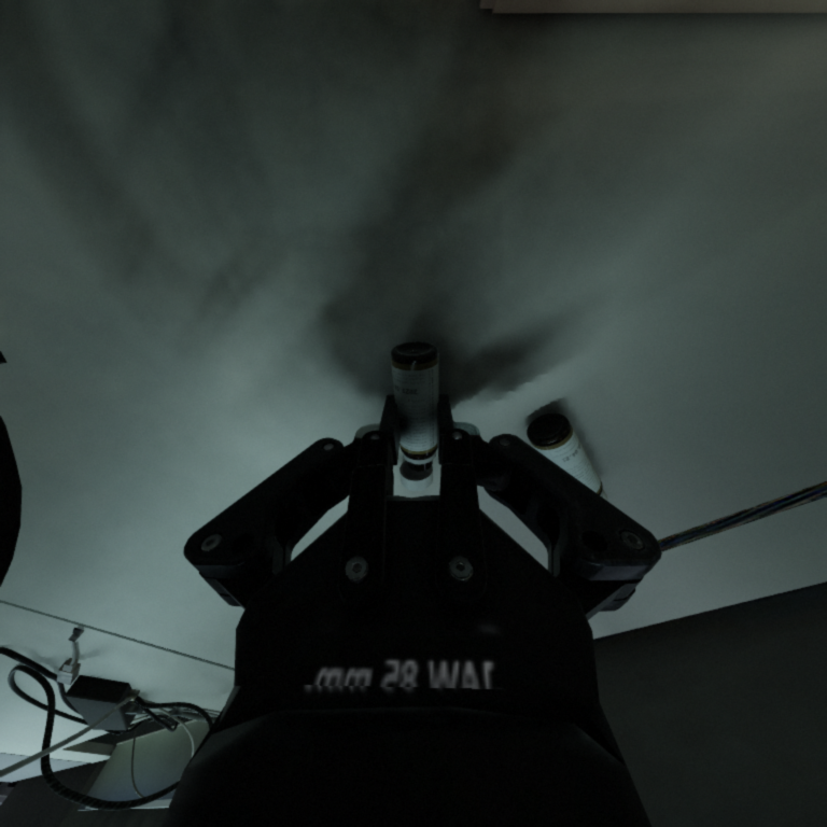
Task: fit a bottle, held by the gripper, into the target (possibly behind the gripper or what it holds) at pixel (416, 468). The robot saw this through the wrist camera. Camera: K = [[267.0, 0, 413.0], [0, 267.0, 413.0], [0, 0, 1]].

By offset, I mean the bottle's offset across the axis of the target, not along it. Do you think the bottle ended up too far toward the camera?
No
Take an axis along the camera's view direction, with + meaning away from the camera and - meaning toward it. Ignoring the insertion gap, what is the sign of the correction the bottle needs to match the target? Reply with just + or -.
-
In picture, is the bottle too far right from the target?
Yes
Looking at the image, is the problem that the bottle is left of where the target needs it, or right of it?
It's right of it.
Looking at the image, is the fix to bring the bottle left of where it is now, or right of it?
The fix is to bring it left.
